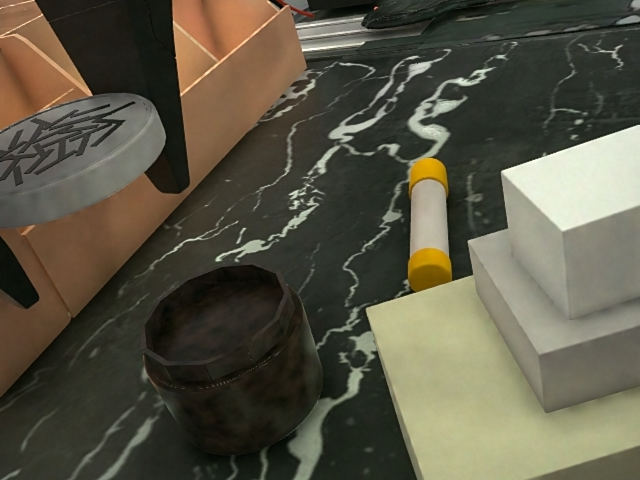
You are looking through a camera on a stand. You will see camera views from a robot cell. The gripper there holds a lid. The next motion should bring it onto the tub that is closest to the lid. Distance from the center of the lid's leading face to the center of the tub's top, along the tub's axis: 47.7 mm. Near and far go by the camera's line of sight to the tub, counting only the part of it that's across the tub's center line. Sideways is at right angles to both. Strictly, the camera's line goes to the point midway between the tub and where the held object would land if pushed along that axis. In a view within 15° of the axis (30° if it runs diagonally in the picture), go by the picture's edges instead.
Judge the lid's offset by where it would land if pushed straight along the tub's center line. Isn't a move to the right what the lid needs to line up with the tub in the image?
Yes
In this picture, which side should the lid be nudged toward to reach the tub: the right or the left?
It should be nudged toward the right.
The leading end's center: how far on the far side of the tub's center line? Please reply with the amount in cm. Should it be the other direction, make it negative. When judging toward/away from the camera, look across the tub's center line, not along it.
+0.92
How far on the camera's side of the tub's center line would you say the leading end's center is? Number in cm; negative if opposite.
-0.92
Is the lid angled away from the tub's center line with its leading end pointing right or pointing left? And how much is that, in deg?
1 degree left
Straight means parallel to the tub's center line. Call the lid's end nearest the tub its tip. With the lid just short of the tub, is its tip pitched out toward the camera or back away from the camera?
Back away from the camera
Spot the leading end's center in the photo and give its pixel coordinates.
(69, 169)
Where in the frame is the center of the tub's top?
(213, 309)
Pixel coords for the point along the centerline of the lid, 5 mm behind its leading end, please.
(59, 151)
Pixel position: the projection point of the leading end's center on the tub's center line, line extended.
(142, 152)
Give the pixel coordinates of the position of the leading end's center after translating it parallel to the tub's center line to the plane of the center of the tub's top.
(149, 320)
